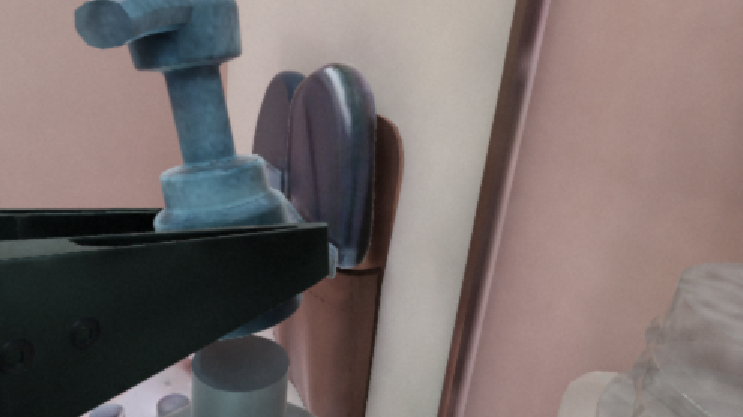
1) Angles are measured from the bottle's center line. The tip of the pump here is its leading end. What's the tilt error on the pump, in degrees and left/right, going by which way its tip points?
12.8° right
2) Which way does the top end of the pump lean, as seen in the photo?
Left
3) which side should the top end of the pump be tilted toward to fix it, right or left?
right
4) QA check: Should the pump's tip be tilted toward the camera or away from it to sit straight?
The tip should be tilted 7.7° away from the camera.
